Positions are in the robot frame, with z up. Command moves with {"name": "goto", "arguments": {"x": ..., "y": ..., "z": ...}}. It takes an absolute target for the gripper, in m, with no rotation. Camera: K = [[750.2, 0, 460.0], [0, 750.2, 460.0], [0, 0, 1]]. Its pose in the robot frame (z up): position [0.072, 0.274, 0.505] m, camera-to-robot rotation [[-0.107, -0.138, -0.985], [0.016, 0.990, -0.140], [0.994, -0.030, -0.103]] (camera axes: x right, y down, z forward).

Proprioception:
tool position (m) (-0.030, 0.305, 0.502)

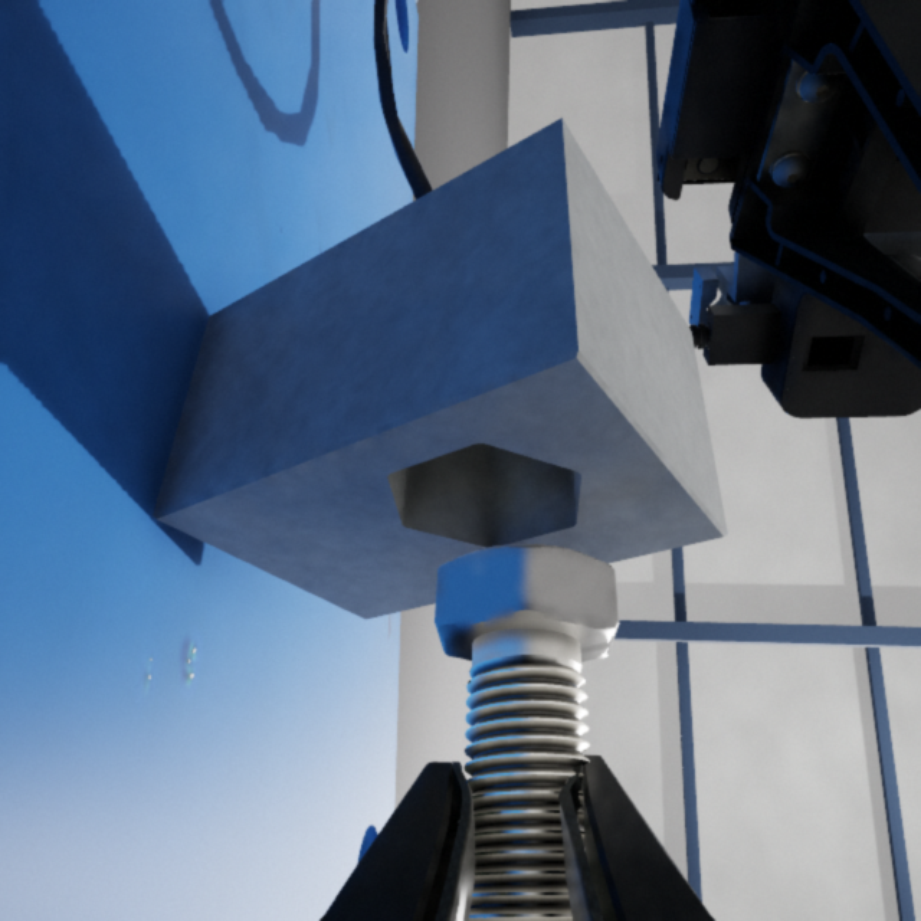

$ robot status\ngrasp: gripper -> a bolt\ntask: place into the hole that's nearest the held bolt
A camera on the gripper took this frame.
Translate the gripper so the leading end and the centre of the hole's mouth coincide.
{"name": "goto", "arguments": {"x": -0.033, "y": 0.294, "z": 0.496}}
